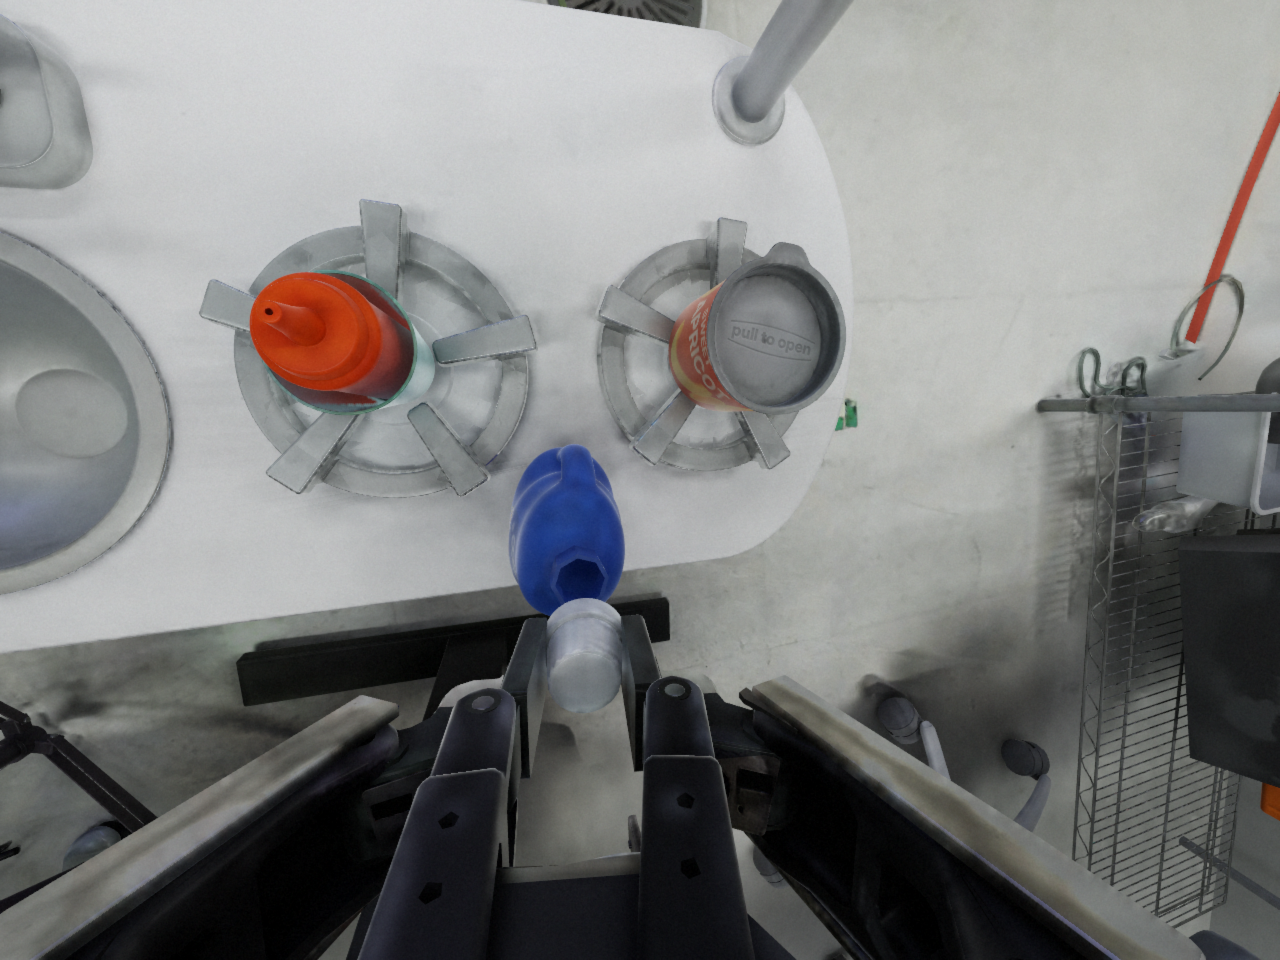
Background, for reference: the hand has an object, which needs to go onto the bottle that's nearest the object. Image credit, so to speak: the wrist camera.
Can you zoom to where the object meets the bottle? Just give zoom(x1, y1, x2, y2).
zoom(490, 500, 690, 700)
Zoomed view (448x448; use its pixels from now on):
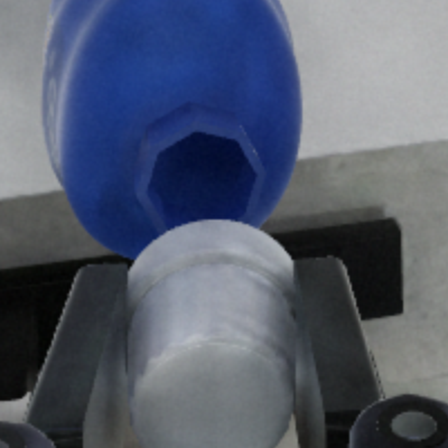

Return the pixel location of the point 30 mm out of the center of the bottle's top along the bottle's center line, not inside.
(230, 270)

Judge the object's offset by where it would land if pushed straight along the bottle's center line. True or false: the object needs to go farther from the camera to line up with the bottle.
False

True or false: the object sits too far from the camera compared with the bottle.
True

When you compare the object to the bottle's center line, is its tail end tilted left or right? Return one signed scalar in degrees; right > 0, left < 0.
-8

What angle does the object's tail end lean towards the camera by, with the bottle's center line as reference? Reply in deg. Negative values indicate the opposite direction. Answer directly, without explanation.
-2

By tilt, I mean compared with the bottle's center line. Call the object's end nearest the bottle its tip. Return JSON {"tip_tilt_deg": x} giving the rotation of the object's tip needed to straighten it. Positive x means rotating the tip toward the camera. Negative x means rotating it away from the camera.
{"tip_tilt_deg": -2}

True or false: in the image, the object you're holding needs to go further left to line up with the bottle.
False

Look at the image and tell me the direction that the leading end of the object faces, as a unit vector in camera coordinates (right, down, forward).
[-0.11, -0.21, 0.97]

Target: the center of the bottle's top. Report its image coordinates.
(202, 184)

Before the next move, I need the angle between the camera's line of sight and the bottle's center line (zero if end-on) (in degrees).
21°

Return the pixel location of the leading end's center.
(212, 300)

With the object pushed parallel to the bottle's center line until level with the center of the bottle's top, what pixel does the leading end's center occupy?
(200, 252)
